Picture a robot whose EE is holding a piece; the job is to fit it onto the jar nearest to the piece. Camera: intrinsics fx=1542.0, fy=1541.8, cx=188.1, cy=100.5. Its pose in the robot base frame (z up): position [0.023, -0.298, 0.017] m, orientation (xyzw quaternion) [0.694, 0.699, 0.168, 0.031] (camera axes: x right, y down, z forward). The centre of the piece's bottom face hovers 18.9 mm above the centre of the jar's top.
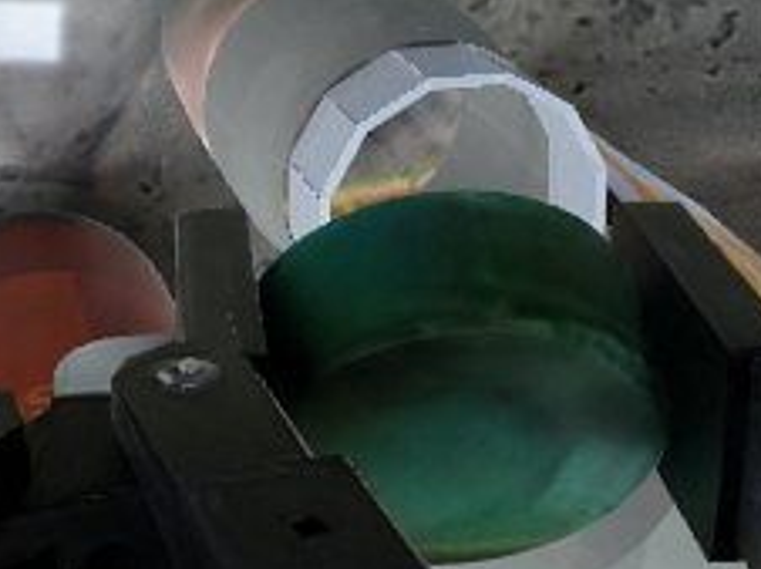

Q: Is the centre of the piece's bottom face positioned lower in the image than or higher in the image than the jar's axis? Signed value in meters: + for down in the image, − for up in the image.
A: 0.0036
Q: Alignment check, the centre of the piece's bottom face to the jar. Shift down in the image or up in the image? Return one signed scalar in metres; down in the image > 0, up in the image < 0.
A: -0.0036
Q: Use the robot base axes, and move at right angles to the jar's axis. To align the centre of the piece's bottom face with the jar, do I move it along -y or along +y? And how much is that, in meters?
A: +y, 0.0104 m
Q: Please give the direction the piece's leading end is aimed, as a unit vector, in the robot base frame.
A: [-0.44, 0.13, -0.89]
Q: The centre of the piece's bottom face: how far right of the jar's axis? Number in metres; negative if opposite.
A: -0.0106
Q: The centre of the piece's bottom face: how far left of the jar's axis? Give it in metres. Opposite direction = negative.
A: 0.0106
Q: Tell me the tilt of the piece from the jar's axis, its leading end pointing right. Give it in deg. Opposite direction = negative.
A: 8.3
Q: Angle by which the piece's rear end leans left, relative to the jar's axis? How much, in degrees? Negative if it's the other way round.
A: 8.3
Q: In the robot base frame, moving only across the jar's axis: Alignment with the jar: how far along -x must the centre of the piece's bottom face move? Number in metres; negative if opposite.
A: 0.0040
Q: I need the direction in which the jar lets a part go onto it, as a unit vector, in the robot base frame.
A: [0.00, 0.00, -1.00]
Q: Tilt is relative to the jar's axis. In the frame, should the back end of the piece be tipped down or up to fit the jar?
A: up
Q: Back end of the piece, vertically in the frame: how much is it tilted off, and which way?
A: 25.6°, down
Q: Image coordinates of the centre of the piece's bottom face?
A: (432, 321)
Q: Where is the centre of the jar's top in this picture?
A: (464, 220)
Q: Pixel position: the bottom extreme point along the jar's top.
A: (457, 361)
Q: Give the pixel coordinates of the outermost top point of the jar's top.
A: (472, 71)
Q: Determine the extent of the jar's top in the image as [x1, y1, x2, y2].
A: [317, 73, 607, 361]
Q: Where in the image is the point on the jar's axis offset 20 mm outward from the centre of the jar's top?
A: (532, 286)
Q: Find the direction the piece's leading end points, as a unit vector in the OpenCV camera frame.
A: [-0.03, -0.67, 0.74]
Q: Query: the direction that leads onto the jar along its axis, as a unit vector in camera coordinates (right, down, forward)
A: [-0.19, -0.28, 0.94]
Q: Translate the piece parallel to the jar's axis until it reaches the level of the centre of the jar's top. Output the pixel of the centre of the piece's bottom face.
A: (378, 255)
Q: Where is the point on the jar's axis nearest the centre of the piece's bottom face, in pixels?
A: (528, 282)
